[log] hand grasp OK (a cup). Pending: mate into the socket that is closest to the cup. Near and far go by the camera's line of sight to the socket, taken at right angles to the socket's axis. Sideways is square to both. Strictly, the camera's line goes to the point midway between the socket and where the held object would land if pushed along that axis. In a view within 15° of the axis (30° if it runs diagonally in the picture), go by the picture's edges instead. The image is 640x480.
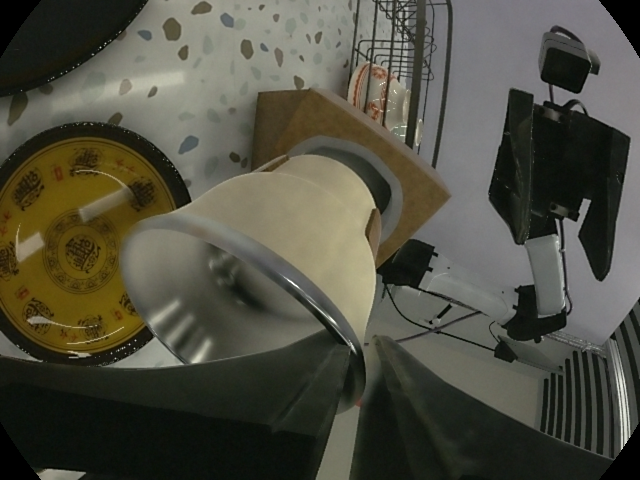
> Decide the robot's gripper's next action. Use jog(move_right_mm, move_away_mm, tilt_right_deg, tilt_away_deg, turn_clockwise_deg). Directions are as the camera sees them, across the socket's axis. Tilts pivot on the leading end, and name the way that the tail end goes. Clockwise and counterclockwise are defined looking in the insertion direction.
jog(6.3, 2.1, 3, 0, 0)
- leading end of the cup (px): (314, 216)
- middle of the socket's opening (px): (334, 201)
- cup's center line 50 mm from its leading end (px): (270, 276)
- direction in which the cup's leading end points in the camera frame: [0.29, -0.50, 0.82]
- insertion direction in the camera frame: [0.24, -0.53, 0.82]
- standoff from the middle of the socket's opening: 30.9 mm
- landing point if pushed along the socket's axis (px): (327, 193)
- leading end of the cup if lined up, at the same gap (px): (323, 225)
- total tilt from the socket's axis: 3°
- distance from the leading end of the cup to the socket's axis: 6.7 mm
